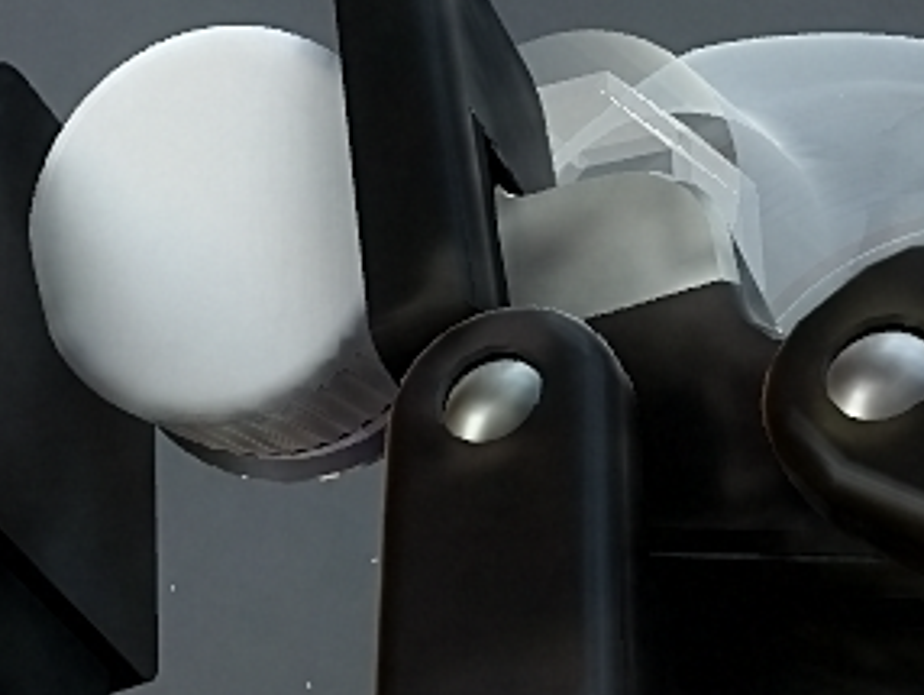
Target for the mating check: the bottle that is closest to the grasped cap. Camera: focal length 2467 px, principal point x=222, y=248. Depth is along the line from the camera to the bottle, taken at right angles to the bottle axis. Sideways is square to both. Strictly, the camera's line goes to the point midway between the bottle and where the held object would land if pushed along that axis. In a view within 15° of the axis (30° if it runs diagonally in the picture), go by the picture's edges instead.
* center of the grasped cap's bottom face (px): x=303, y=280
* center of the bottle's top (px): x=561, y=211
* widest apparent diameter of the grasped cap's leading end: 410 px
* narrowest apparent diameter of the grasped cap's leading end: 369 px
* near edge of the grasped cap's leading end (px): x=464, y=387
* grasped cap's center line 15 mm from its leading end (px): x=215, y=223
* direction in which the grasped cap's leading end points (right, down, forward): [0.39, 0.25, 0.89]
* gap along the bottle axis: 17.8 mm
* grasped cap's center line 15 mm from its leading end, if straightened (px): x=178, y=213
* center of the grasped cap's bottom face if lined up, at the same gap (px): x=443, y=129
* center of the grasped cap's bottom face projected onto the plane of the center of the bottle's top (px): x=430, y=350
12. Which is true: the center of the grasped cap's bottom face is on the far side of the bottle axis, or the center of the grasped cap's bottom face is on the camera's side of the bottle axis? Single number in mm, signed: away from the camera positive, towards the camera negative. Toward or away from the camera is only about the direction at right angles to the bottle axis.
3.2
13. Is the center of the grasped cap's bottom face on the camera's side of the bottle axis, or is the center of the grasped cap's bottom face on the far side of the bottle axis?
far side
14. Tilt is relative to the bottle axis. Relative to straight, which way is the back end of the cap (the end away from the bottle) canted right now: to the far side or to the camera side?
Camera side
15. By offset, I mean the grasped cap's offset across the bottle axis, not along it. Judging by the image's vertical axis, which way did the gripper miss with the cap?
Down
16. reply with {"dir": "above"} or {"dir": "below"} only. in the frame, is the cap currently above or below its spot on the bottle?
{"dir": "below"}
